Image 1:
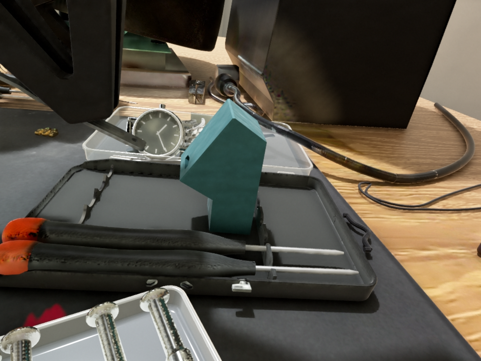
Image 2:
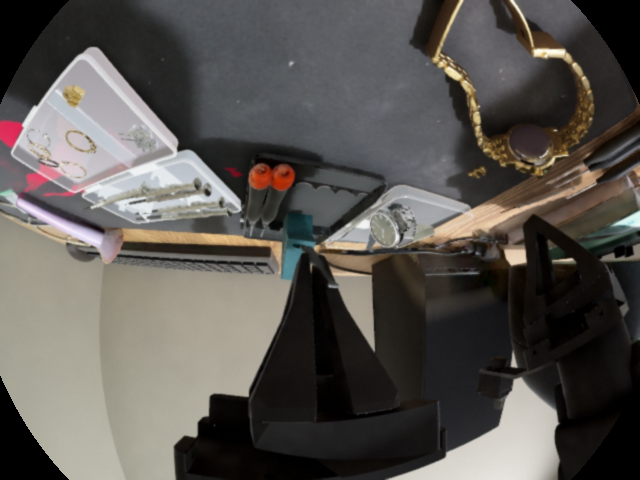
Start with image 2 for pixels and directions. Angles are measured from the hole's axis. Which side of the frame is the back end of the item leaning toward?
Right

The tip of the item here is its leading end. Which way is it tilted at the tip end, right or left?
left

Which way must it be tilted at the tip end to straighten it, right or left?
right

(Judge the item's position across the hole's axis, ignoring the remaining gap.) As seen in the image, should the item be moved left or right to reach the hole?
Left

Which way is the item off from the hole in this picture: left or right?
right

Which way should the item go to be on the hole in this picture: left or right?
left

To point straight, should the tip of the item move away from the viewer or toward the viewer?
toward

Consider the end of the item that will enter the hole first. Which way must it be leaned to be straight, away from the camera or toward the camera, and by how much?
Toward the camera, 5°

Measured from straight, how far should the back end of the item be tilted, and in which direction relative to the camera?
5°, away from the camera

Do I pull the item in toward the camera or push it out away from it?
Push it out away from the camera, 4 mm.

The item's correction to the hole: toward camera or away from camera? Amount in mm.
Away from camera, 4 mm.
